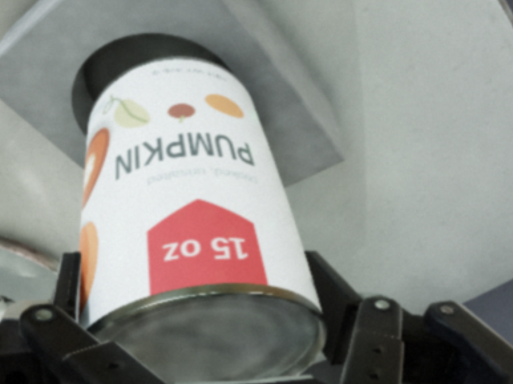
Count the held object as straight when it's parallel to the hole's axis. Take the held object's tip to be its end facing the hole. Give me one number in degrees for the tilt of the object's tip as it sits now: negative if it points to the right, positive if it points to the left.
+10°
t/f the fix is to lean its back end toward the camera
false
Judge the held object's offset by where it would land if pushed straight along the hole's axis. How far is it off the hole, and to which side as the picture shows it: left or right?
8.6 mm to the right
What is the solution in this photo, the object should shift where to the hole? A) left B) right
A
